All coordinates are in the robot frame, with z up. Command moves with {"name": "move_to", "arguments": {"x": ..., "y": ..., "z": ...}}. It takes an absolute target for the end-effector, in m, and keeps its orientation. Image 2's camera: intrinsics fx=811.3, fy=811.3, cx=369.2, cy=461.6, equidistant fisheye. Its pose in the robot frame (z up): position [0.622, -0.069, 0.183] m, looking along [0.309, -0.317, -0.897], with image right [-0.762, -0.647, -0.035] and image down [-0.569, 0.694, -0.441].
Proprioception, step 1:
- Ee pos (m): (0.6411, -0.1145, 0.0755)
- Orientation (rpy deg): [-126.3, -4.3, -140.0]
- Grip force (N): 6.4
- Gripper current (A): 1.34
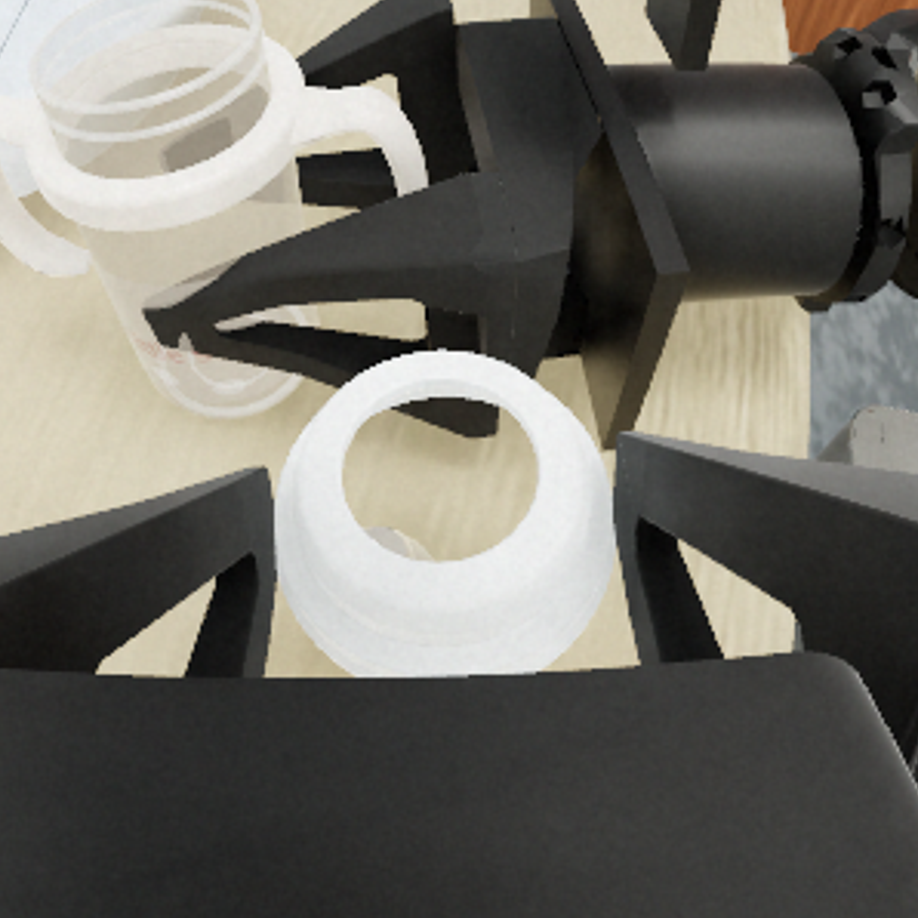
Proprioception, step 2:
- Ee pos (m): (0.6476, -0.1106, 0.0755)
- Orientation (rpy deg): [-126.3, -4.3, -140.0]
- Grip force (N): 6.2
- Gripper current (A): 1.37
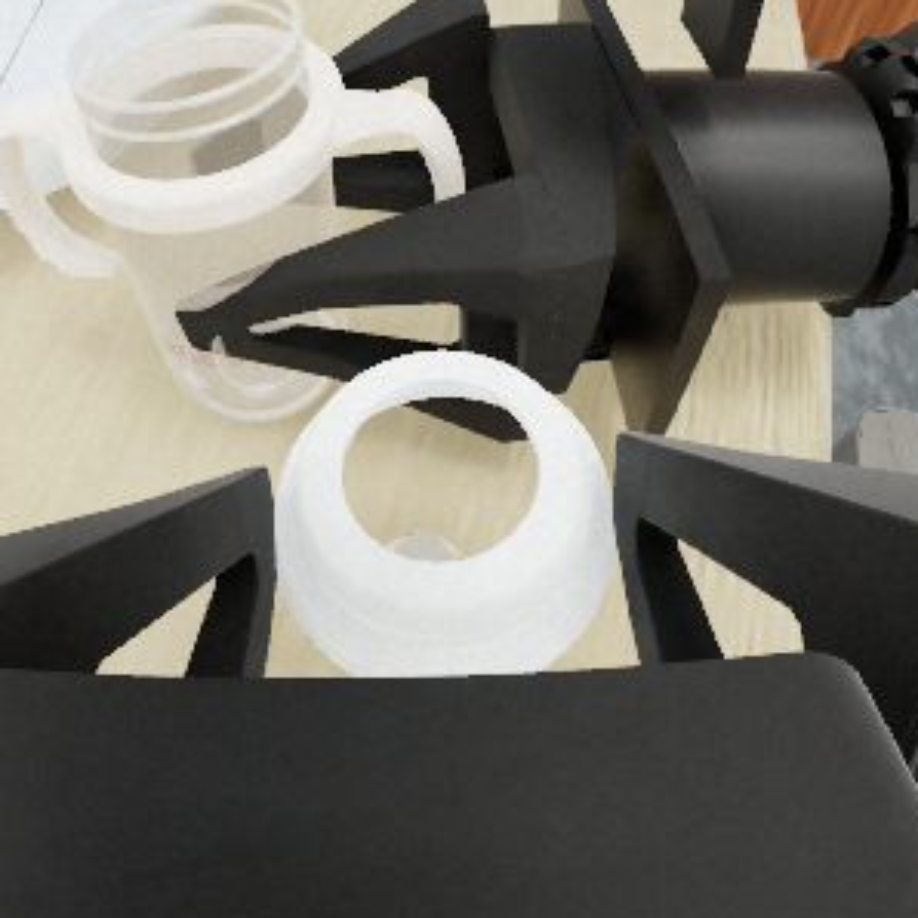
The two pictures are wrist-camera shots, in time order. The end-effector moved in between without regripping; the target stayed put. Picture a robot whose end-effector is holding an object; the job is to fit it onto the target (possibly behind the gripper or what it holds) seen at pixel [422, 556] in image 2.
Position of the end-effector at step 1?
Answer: (0.6411, -0.1145, 0.0755)
